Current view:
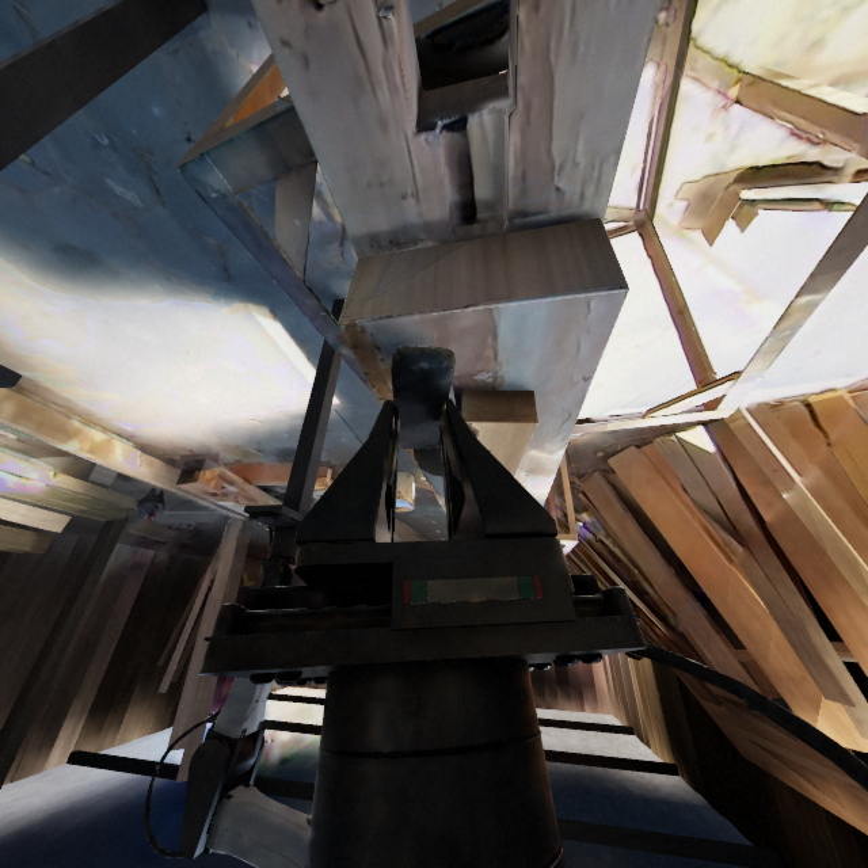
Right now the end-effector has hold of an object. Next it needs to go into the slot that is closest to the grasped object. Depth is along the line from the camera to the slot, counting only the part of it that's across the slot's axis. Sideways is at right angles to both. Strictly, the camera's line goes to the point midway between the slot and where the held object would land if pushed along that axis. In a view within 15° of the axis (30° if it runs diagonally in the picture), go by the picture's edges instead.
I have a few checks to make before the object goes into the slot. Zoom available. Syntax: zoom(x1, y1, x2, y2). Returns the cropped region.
zoom(290, 300, 500, 510)
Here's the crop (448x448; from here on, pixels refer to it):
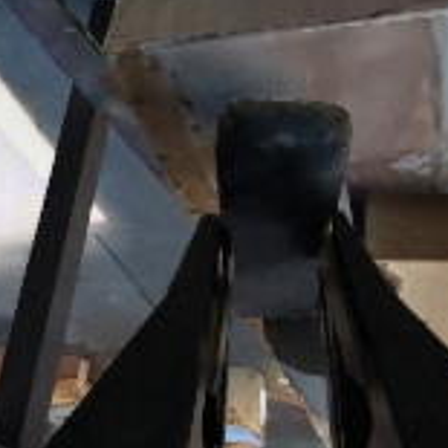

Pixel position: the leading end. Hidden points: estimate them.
(272, 316)

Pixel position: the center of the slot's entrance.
(329, 310)

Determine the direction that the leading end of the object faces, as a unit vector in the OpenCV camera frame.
[-0.07, 0.46, 0.89]

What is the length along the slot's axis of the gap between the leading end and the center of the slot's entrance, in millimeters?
3.9

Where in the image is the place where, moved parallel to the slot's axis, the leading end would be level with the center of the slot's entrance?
(275, 322)

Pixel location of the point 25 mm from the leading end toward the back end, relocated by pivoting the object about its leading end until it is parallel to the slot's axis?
(245, 272)

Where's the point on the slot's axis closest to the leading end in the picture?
(326, 304)

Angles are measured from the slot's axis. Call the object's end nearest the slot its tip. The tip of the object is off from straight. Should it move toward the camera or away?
toward

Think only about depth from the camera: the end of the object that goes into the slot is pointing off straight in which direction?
Away from the camera

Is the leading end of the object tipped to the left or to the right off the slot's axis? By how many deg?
15° left

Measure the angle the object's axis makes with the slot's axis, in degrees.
17

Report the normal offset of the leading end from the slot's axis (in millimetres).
15.4
